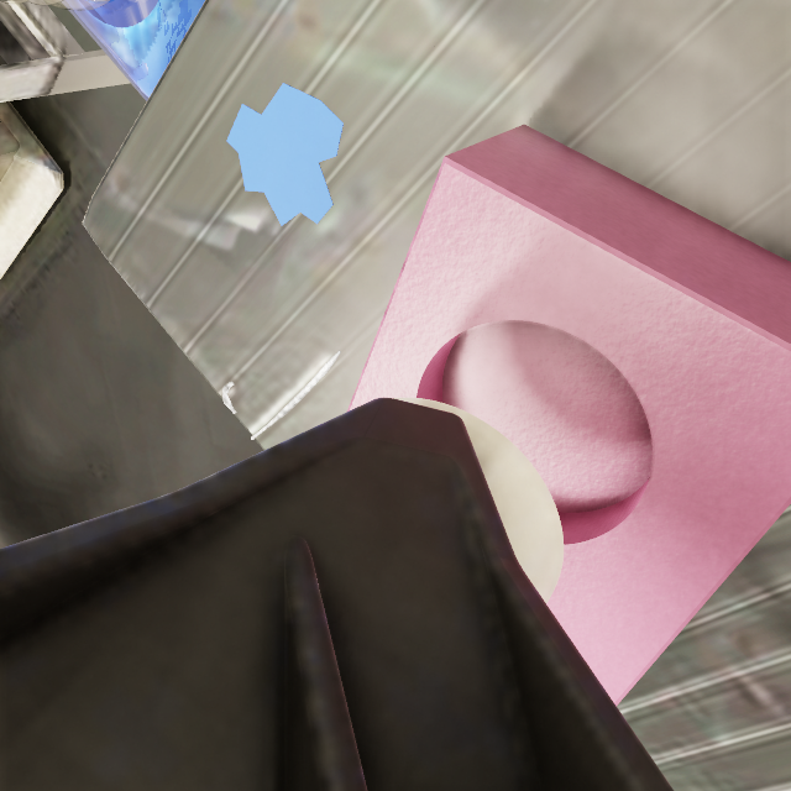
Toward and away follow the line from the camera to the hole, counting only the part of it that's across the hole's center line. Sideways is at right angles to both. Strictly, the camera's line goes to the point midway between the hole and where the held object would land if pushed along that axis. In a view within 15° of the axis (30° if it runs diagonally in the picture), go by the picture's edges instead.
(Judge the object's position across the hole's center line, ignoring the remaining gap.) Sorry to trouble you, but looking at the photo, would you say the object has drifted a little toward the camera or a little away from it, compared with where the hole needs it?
away
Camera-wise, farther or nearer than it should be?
Farther
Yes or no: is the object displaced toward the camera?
No
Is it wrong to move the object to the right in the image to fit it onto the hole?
No
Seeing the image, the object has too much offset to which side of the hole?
The left
